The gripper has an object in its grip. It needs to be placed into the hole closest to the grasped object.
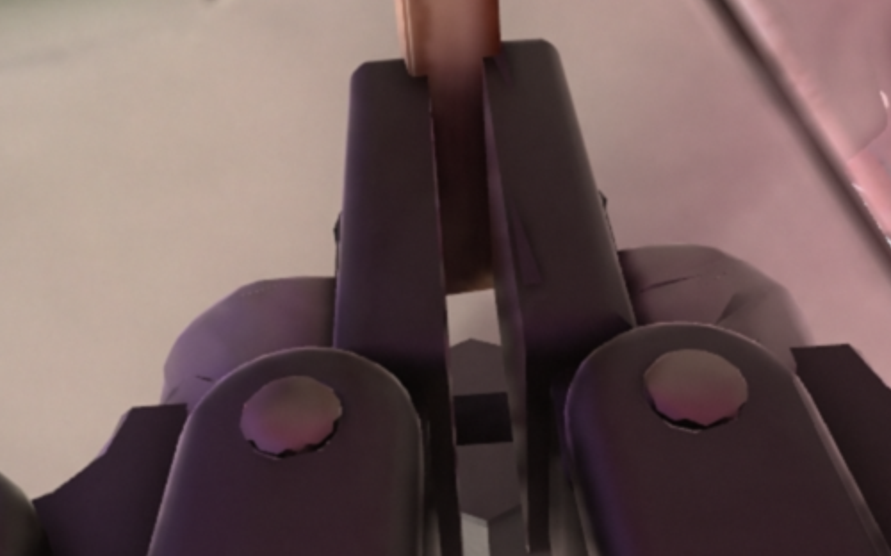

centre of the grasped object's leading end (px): (465, 273)
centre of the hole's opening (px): (477, 418)
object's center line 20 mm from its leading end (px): (450, 75)
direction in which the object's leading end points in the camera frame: [0.08, 0.88, 0.47]

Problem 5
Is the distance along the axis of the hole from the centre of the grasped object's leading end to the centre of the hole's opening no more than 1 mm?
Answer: no

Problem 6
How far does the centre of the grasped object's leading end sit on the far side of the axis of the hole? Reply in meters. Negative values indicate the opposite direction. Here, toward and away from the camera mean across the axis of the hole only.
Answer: -0.0059

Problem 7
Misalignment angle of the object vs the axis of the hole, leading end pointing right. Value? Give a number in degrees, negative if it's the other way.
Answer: 0

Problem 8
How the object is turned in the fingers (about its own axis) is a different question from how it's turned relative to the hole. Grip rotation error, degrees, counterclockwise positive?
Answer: +7°

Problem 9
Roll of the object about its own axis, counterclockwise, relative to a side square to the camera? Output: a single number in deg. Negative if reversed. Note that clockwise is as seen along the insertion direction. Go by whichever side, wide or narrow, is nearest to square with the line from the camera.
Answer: 8

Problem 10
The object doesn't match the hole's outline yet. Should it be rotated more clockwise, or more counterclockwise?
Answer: It should be rotated more clockwise.

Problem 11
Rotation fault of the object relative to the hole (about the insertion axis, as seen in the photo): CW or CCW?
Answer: CCW
